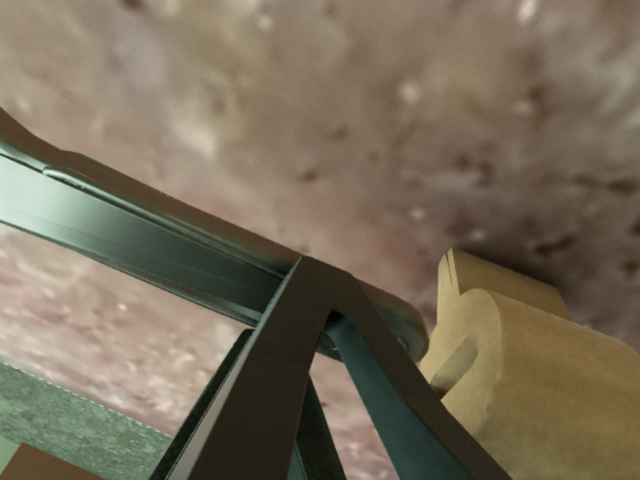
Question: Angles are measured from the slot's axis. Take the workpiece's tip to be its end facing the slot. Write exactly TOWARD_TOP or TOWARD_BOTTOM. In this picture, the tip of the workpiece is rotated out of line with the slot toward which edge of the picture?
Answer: TOWARD_BOTTOM
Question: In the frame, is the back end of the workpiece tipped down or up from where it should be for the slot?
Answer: up
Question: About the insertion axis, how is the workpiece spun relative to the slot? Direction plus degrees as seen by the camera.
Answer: CCW 2.1°
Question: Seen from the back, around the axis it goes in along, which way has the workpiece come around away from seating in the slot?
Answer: Counterclockwise
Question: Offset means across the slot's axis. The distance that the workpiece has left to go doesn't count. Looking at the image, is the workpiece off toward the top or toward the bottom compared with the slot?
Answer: It's off toward the top of the image.
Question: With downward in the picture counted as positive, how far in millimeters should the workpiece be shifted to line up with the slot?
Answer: +1.8 mm
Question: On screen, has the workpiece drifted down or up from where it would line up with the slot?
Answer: Up
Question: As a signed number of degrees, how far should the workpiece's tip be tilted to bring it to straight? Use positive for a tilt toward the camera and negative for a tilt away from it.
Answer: +14.6°
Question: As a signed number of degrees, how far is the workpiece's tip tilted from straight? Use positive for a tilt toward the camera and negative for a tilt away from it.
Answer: -14.6°
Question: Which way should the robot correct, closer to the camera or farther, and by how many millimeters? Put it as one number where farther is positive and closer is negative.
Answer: +2.4 mm
